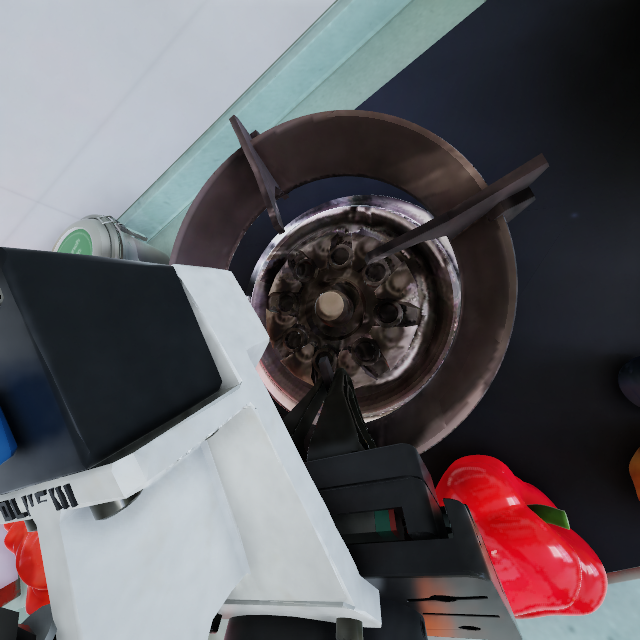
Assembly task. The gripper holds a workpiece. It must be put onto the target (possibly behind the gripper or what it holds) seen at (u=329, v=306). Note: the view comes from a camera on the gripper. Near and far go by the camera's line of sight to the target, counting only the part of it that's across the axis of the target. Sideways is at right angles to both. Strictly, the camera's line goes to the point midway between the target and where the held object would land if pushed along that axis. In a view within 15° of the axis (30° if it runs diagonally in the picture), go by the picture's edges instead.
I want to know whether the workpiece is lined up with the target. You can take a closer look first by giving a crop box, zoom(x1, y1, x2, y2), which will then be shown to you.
zoom(170, 140, 520, 490)
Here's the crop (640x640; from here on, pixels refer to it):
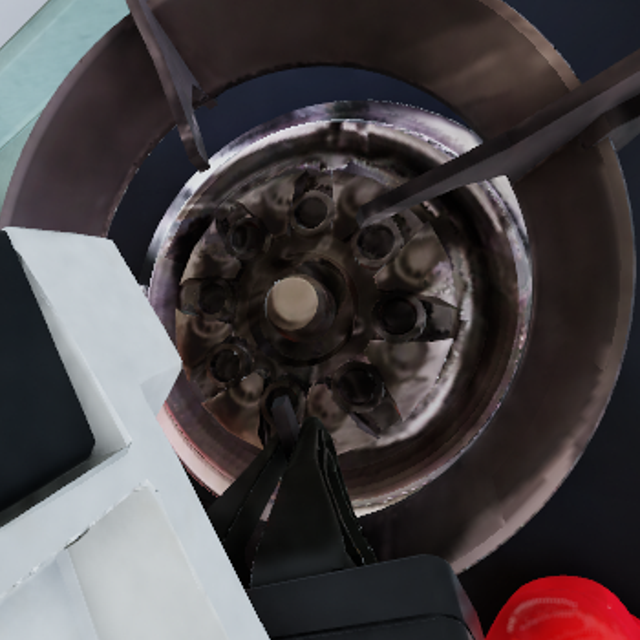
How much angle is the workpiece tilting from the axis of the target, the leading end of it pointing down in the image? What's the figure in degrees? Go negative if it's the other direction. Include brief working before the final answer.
Leading end at [280, 293]
50 mm back along its center line: [231, 273]
If it were straight, that would be at [232, 263]
The difference has a component of 8.8 px down in the image
At about 2.83 px/mm, that's 8.8 / 2.83 = 3.1 mm
Its back end leans asin(3.1 / 50) = 4° that way, so its leading end points up in the image
=> -4
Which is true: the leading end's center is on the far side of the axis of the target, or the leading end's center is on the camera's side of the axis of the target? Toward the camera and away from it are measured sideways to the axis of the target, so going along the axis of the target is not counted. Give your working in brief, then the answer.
Leading end at [280, 293], target at [291, 303]
Gap along the axis ≈ 9.7 mm
Pushed straight on, it lands at [287, 297]
Its miss has a component of 6.8 px away from the camera
Scale that way ≈ 1.92 px/mm
Offset = 6.8 / 1.92 = 3.5 mm
=> Far side
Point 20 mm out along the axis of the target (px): [276, 295]
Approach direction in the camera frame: [0.35, 0.13, 0.93]
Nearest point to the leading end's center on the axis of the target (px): [284, 299]
